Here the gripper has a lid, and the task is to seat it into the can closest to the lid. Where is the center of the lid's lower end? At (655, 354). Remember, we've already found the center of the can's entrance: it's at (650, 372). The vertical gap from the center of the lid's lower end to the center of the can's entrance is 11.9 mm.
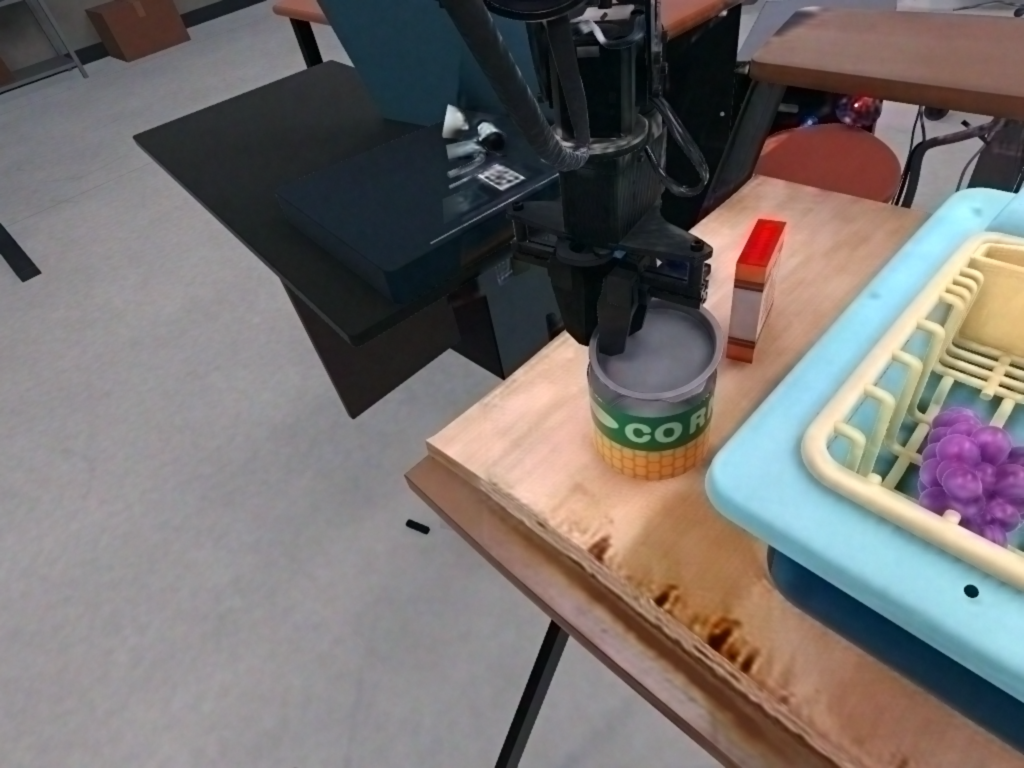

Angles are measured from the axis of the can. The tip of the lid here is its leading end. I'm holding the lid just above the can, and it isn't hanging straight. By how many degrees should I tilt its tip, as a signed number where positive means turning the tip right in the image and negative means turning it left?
-3.6°
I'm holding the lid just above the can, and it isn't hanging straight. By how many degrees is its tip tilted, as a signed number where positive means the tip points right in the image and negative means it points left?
3.6°
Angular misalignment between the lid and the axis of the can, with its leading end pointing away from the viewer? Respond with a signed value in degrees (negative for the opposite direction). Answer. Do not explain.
10.3
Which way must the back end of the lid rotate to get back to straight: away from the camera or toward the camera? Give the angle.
Away from the camera, 10.3°
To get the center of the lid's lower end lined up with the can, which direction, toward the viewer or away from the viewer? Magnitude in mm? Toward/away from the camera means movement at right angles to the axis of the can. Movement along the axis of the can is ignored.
toward, 1.3 mm
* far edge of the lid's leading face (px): (654, 310)
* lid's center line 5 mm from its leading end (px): (654, 348)
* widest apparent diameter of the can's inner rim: 124 px
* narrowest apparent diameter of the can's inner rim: 84 px
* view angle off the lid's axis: 37.3°
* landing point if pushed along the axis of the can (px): (654, 371)
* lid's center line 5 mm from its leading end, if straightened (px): (655, 346)
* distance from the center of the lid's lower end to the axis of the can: 2.5 mm
